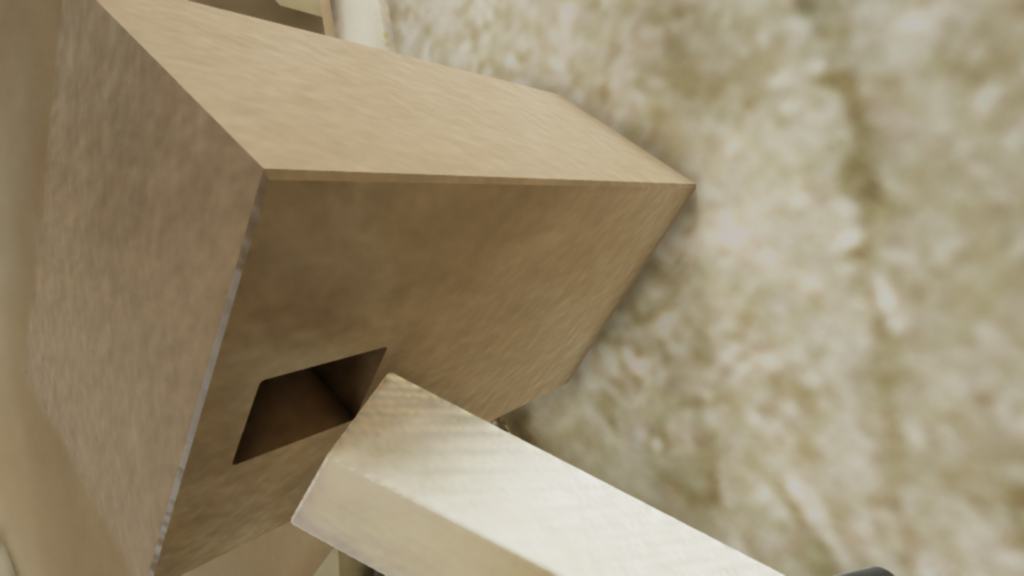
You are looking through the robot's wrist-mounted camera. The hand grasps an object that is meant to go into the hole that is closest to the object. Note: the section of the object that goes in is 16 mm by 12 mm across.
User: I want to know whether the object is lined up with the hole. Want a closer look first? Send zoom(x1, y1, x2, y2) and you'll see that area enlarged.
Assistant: zoom(80, 46, 610, 576)
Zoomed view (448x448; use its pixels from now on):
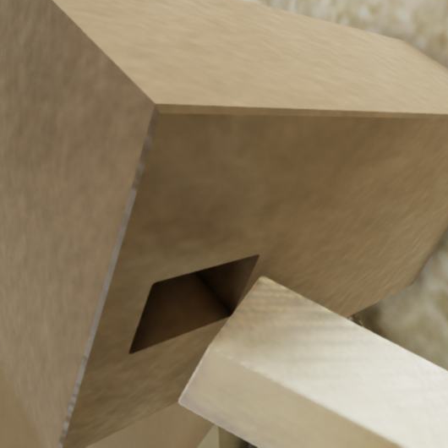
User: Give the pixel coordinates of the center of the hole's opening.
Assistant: (197, 301)
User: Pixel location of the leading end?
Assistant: (219, 332)
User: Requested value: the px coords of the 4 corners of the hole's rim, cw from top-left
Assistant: (152, 283), (260, 253), (232, 315), (127, 355)
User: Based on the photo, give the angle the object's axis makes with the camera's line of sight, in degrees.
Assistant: 84
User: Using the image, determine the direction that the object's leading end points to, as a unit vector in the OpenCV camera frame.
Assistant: [-0.87, -0.48, -0.01]
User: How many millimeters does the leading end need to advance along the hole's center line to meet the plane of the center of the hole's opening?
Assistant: 5.5 mm
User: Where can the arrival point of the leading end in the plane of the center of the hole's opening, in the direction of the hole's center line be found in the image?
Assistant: (196, 303)
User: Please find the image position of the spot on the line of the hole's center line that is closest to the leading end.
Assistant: (221, 330)
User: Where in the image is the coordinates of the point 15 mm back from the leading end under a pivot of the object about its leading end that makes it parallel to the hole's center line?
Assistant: (291, 421)
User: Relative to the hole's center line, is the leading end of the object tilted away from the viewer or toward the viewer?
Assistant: toward
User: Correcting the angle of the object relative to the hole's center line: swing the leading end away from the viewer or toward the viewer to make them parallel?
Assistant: away
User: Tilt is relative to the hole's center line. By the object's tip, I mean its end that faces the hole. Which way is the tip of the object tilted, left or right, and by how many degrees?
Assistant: Left, 21 degrees
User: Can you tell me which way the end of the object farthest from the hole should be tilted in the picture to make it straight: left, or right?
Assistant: Left
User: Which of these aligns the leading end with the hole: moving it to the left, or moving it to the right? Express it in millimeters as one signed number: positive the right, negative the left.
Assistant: 0.3
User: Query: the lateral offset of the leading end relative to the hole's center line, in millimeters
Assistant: 0.4
